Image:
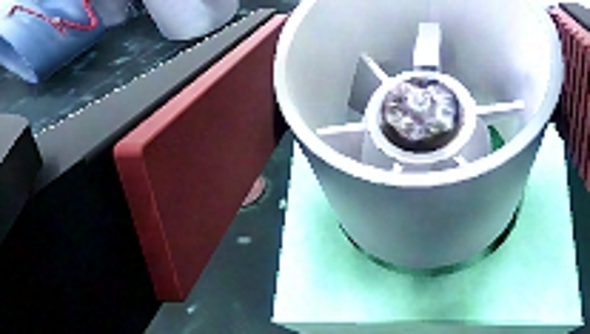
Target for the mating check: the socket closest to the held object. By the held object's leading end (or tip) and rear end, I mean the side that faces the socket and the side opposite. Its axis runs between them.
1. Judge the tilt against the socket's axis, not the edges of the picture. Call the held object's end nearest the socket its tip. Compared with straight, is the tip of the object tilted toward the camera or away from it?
The tip is tilted 3° toward the camera.
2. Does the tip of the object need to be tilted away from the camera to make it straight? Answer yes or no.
yes
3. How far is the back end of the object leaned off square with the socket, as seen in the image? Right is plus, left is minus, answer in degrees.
2°
